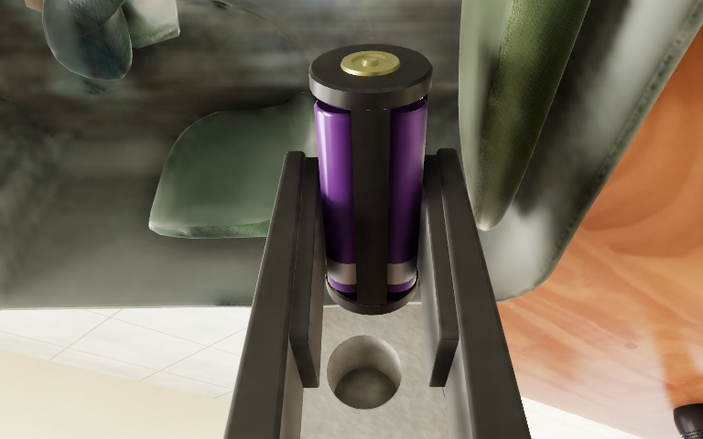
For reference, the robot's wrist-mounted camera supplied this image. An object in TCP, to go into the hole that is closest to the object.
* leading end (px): [371, 282]
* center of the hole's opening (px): [364, 370]
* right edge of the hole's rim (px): [402, 369]
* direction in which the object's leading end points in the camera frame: [0.03, 0.79, 0.61]
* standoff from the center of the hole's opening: 57.0 mm
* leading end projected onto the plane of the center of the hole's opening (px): [372, 365]
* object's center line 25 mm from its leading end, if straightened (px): [370, 221]
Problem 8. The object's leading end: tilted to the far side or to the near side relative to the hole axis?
near side
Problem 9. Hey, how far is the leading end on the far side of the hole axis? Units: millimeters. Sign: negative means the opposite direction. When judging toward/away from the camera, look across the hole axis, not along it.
+1.8
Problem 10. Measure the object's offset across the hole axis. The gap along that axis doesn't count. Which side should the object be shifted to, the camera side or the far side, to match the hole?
The camera side, 1.8 mm.
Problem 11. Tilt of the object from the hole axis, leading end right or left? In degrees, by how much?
0.7° left
